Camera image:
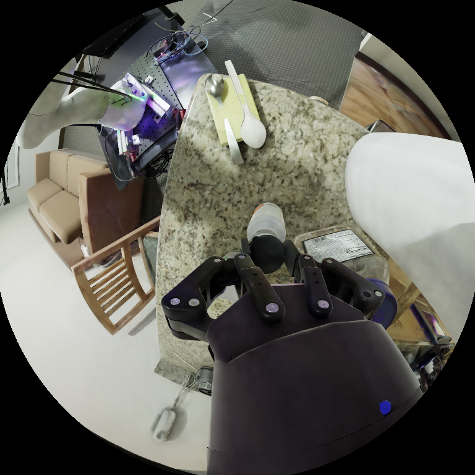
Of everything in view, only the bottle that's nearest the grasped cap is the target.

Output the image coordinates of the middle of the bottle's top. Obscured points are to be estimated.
(265, 241)
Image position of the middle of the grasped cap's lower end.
(264, 251)
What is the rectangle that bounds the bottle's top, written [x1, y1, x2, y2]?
[251, 228, 278, 254]
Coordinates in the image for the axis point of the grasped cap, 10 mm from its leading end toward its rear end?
(265, 254)
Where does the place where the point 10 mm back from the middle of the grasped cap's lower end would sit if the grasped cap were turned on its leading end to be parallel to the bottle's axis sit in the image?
(263, 256)
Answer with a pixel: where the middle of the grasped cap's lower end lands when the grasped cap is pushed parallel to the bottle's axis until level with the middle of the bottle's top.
(265, 244)
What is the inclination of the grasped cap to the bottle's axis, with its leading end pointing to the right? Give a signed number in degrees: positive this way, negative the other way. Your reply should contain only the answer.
-10
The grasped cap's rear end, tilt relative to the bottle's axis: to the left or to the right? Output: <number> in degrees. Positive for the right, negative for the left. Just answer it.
10
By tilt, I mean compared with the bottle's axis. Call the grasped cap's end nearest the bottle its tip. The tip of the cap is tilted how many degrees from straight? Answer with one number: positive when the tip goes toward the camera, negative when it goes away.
-16°
